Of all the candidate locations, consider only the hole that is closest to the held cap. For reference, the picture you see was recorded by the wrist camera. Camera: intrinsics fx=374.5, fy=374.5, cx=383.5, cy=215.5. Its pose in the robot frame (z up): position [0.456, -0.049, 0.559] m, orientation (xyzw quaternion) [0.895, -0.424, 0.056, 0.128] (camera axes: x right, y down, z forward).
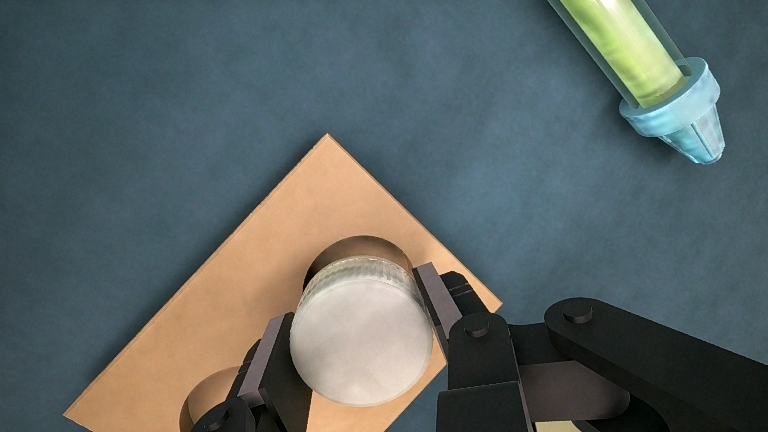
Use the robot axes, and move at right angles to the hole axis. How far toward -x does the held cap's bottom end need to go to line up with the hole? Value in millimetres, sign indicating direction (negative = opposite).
-2
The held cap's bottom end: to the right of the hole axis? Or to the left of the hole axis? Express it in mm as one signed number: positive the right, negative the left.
-2
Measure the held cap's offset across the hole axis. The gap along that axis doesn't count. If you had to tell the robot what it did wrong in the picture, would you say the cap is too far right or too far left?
I'd say it's too far left.
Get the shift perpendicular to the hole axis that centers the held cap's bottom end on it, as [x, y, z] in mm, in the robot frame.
[1.7, -2.0, 0.0]
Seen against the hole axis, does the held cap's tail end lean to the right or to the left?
left
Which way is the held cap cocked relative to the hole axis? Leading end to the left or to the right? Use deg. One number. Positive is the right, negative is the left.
9
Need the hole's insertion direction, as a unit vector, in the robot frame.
[0.00, 0.00, -1.00]
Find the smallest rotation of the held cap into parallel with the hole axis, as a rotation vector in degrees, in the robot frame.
[6, 7, 0]
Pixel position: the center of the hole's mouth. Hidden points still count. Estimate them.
(361, 291)
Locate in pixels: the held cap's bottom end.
(362, 315)
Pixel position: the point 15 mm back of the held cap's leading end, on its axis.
(362, 339)
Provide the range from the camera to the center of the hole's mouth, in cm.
14.5 cm
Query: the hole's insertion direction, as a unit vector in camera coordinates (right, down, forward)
[-0.21, -0.18, 0.96]
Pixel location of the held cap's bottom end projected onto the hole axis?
(370, 314)
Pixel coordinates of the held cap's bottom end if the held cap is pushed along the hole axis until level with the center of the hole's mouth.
(354, 292)
